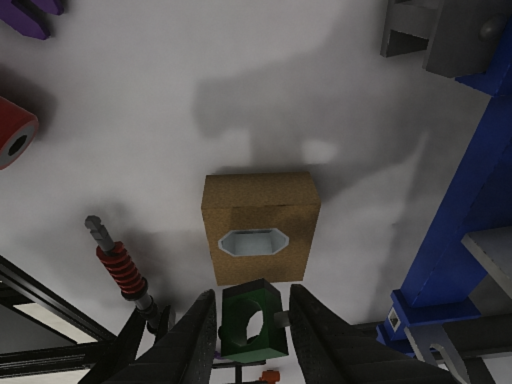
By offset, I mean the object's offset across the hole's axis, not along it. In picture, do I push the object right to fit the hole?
Yes
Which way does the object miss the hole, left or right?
left
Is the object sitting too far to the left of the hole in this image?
Yes
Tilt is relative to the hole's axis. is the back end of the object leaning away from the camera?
yes
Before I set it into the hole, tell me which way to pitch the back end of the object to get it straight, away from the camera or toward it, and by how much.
Toward the camera by 5°
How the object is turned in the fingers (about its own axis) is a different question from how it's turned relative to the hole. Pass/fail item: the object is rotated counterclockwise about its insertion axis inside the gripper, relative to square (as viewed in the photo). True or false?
True
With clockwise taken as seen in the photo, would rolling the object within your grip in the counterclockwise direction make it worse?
Yes
